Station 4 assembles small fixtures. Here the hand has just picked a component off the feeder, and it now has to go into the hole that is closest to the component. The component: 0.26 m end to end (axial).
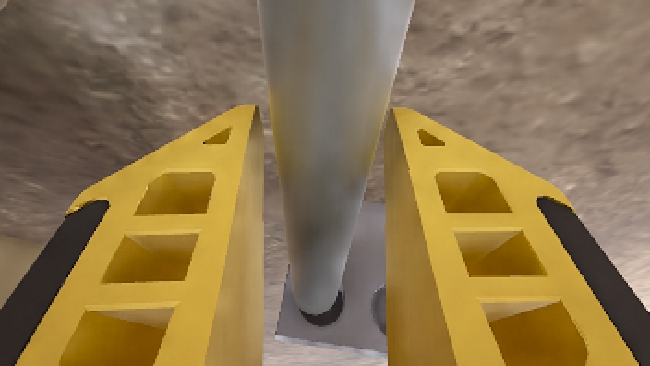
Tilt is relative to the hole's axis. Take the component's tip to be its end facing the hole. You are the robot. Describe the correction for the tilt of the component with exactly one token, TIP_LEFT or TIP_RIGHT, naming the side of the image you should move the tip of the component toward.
TIP_LEFT
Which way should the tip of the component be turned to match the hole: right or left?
Left
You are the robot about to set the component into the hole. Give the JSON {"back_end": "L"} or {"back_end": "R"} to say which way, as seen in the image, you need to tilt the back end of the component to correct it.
{"back_end": "R"}
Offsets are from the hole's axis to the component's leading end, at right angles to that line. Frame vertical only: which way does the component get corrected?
Toward the bottom
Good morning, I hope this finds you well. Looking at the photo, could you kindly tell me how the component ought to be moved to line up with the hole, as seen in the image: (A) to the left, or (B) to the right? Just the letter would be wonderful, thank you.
B
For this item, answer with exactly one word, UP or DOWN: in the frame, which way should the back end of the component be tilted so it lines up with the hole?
UP
